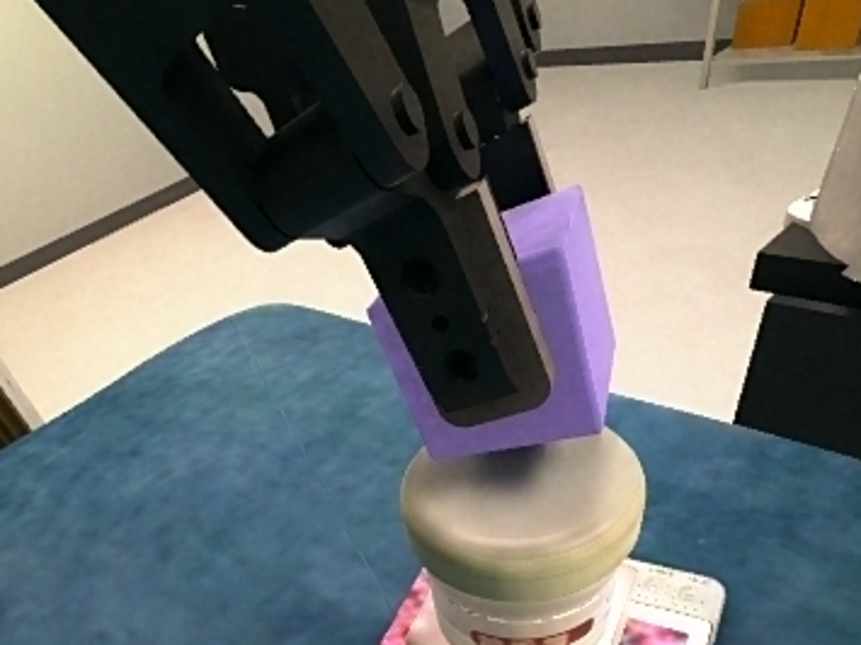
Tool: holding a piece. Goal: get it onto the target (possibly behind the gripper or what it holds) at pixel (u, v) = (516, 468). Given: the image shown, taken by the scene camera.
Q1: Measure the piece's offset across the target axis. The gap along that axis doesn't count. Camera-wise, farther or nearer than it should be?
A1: Farther
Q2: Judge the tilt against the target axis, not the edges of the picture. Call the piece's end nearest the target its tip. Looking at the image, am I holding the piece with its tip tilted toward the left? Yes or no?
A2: No
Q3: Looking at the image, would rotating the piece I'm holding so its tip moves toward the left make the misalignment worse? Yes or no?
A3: No
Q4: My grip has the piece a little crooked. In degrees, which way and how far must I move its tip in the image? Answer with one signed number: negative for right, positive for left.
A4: 14°
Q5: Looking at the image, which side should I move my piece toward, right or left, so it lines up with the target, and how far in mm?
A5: Left, 2.2 mm
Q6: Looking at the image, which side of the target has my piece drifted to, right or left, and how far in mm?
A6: Right, 2.2 mm
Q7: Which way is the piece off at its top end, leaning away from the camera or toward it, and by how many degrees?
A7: Away from the camera, 7°
